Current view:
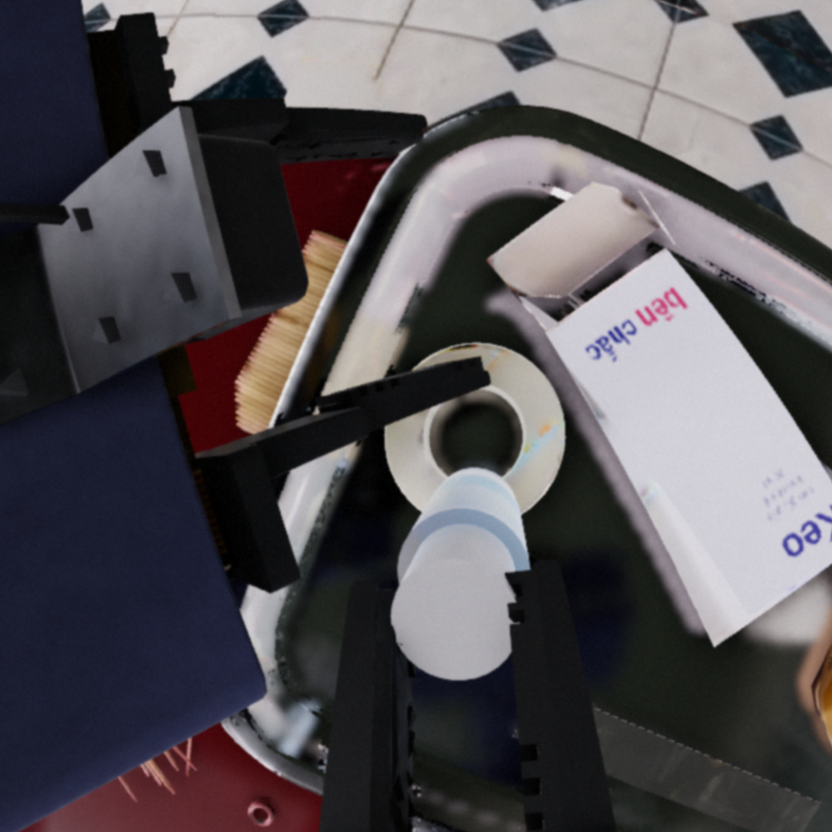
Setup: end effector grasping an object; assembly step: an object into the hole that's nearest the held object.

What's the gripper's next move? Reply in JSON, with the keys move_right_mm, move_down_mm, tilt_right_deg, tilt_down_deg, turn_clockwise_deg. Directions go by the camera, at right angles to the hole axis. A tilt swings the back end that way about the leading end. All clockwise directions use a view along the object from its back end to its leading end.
{"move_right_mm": -0.5, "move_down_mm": -18.9, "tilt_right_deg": 1, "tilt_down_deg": -5, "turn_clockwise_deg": 0}
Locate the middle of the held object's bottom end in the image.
(475, 508)
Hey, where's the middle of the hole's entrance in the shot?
(474, 435)
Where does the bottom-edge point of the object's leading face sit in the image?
(475, 549)
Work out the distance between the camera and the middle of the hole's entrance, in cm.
17.0 cm
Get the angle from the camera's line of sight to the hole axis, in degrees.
2.2 deg
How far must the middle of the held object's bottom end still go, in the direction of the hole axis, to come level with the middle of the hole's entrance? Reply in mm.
Hard to tell when looking along the axis: about 0 to 13 mm. A look from the side would settle it.
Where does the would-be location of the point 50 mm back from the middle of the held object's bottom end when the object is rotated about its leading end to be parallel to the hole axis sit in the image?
(470, 531)
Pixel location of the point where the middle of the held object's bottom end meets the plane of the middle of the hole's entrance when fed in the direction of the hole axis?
(476, 507)
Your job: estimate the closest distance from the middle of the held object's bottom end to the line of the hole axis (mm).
18.9 mm
